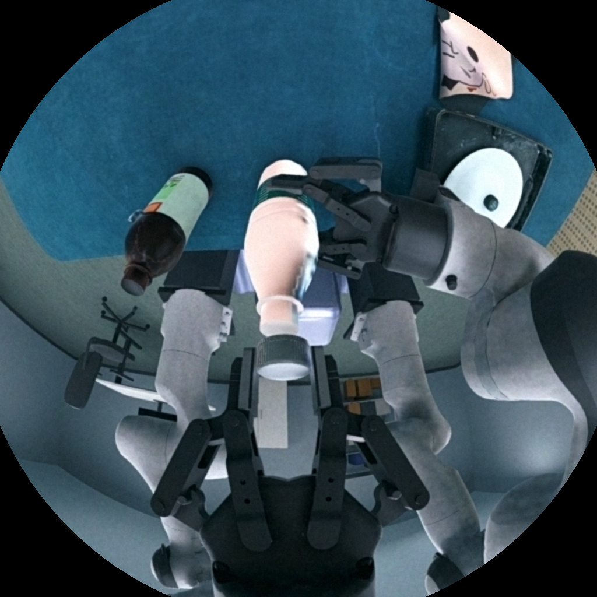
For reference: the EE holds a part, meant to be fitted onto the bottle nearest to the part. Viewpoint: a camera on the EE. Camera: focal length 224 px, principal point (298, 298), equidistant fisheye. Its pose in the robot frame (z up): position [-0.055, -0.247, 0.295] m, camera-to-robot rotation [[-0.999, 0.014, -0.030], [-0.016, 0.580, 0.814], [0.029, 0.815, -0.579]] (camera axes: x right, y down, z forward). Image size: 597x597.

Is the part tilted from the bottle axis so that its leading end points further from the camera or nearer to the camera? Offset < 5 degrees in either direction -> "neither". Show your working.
If it were straight, the part would be seen about 67° from end-on
It's seen about 64° from end-on
Its tail end leans 67 - 64 = 3° nearer to the camera, so its leading end points further from the camera
Final answer: neither

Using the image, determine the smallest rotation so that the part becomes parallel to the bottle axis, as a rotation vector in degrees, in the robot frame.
[-3, 1, 0]

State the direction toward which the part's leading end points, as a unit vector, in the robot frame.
[0.02, 0.05, -1.00]

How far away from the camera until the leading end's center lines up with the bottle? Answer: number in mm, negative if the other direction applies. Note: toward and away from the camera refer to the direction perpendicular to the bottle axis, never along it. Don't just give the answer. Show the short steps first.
Leading end at (283, 346), bottle at (279, 330)
Gap along the axis ≈ 11.6 mm
Pushed straight on, it lands at (283, 329)
Its miss has a component of 0.5 px nearer to the camera
Scale that way ≈ 0.71 px/mm
Offset = 0.5 / 0.71 = 0.7 mm
Final answer: 0.7

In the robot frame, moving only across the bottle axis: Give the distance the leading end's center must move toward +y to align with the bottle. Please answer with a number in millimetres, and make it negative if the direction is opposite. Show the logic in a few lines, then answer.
Move to the right ≈ -2.8 mm, along [-1.00, 0.05, 0.00]
Move further from the camera ≈ 0.7 mm, along [0.05, 1.00, 0.00]
y: -2.8 × 0.05 + 0.7 × 1.0 = 0.6 mm
Final answer: 0.6

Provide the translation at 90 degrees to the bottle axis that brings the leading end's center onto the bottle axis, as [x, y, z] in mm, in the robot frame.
[2.8, 0.6, 0.0]

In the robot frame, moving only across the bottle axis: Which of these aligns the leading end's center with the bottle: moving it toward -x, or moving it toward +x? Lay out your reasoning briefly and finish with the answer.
Move to the right ≈ -2.8 mm, along [-1.00, 0.05, 0.00]
Move further from the camera ≈ 0.7 mm, along [0.05, 1.00, 0.00]
x: -2.8 × -1.0 + 0.7 × 0.05 = 2.8 mm
Final answer: +x

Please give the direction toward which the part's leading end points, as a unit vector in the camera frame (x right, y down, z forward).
[-0.05, -0.78, 0.62]

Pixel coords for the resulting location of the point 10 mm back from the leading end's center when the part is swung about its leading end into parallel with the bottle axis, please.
(283, 361)

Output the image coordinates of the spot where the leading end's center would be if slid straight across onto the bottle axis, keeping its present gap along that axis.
(279, 346)
